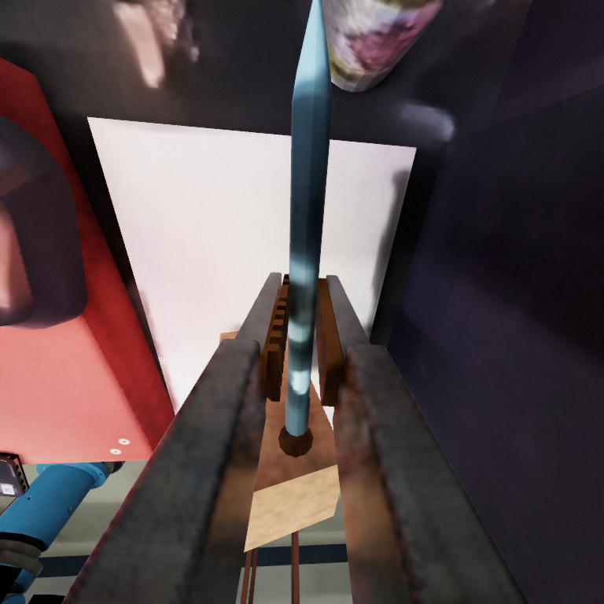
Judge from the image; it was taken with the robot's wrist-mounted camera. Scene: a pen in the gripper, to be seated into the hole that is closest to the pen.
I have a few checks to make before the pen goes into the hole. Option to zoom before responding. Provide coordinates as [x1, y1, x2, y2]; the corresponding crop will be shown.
[250, 370, 370, 490]
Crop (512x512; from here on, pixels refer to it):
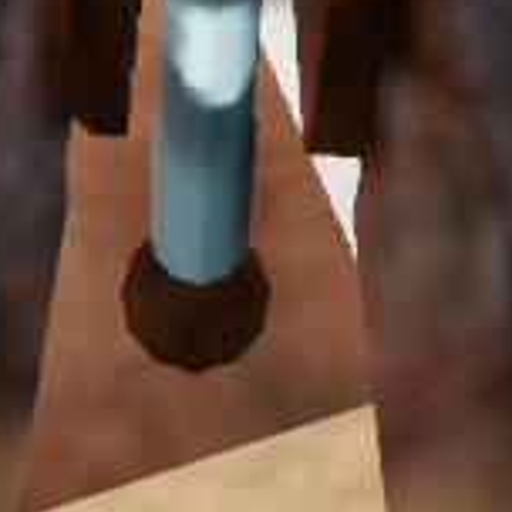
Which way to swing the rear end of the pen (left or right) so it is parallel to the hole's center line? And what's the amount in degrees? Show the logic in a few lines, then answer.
Leading end at (199, 242)
30 mm back along its center line: (209, 48)
If it were straight, that would be at (210, 51)
The difference has a component of 1.9 px left
At about 9.99 px/mm, that's 1.9 / 9.99 = 0.2 mm
Its rear end leans asin(0.2 / 30) = 0° that way
Answer: 0 deg
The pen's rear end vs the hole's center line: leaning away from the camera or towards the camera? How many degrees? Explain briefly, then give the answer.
If it were straight, the pen would be seen about 33° from end-on
It's seen about 34° from end-on
Its rear end leans 34 - 33 = 1° away from the camera, so its leading end points towards the camera
Answer: Away, 1 deg
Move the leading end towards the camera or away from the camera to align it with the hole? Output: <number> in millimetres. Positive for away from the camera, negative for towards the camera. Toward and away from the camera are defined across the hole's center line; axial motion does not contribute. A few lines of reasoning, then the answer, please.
Leading end at (199, 242), hole at (195, 290)
Gap along the axis ≈ 1.9 mm
Pushed straight in, it lands at (199, 252)
Its miss has a component of 37.8 px away from the camera
Scale that way ≈ 8.87 px/mm
Offset = 37.8 / 8.87 = 4.3 mm
Answer: -4.3
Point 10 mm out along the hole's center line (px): (199, 232)
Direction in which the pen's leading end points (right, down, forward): [-0.04, 0.91, 0.42]
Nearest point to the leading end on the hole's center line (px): (196, 279)
